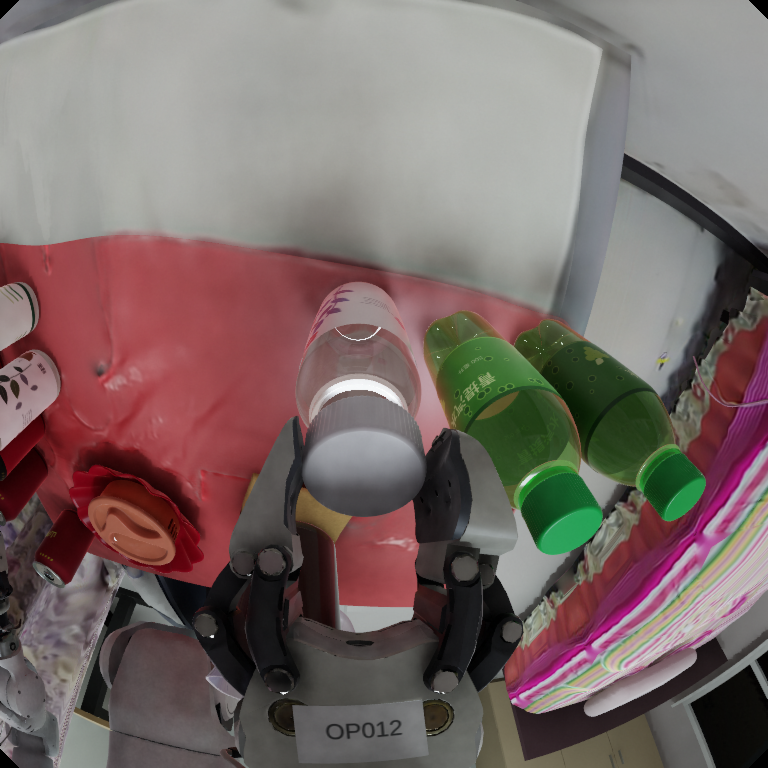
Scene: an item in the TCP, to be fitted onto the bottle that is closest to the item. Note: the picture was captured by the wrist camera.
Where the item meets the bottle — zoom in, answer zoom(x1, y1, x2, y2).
zoom(270, 310, 480, 520)
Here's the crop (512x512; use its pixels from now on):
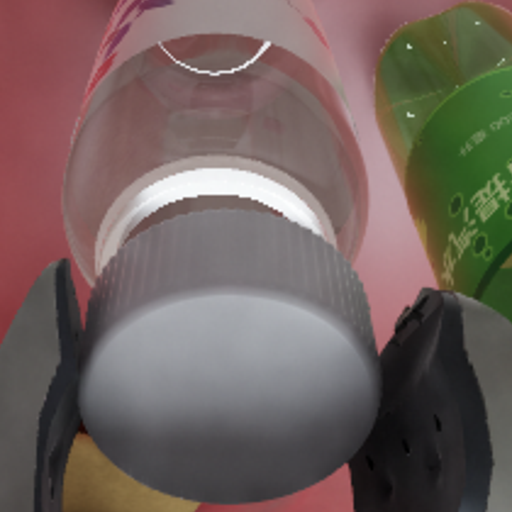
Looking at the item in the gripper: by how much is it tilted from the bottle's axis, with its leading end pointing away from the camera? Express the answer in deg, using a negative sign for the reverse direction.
-1
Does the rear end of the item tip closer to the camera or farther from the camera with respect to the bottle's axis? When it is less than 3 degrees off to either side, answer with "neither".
neither
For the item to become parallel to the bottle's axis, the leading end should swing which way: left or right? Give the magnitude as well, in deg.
left, 1 degree
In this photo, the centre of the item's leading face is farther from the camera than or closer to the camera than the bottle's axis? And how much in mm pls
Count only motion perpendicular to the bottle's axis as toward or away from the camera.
closer, 6.9 mm
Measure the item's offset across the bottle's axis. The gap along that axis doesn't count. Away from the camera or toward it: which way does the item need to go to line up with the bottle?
away
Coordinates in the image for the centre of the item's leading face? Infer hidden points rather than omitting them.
(228, 329)
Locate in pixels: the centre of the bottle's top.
(216, 285)
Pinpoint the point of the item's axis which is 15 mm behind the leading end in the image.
(228, 397)
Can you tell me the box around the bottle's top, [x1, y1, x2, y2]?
[96, 178, 336, 377]
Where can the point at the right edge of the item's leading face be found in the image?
(369, 326)
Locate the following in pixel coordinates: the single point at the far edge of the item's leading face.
(230, 429)
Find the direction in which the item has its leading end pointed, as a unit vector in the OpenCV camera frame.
[-0.05, -0.48, 0.87]
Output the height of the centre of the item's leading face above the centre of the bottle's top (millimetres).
21.7 mm
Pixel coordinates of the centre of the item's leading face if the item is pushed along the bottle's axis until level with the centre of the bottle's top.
(226, 251)
